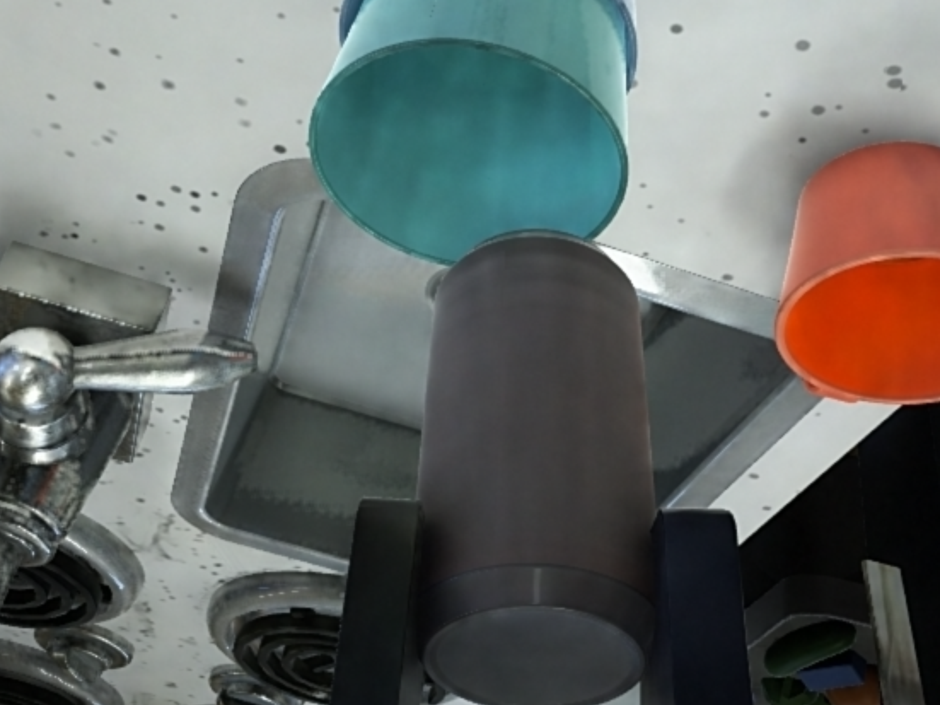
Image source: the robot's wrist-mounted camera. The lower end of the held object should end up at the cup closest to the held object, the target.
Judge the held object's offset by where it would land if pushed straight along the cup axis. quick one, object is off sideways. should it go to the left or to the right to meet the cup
to the left
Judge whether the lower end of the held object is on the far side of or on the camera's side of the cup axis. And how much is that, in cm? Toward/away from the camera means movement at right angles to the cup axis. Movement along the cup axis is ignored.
far side, 0.1 cm
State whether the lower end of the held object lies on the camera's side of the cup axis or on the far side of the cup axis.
far side
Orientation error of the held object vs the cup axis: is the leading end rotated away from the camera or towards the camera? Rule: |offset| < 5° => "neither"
away
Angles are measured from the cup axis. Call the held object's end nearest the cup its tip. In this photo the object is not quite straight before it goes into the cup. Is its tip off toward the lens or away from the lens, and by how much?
Away from the lens, 6.3°
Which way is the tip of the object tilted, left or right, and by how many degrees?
Left, 5.5 degrees
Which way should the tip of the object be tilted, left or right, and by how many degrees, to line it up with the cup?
Right, 5.5 degrees
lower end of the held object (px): [536, 290]
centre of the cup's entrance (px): [466, 165]
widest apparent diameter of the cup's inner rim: 307 px
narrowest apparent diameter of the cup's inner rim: 209 px
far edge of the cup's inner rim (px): [453, 260]
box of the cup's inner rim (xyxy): [317, 48, 618, 262]
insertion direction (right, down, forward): [0.15, -0.75, 0.65]
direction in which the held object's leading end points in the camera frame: [0.04, -0.69, 0.73]
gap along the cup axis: 2.0 cm
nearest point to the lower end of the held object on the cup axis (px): [443, 268]
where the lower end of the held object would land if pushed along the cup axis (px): [551, 185]
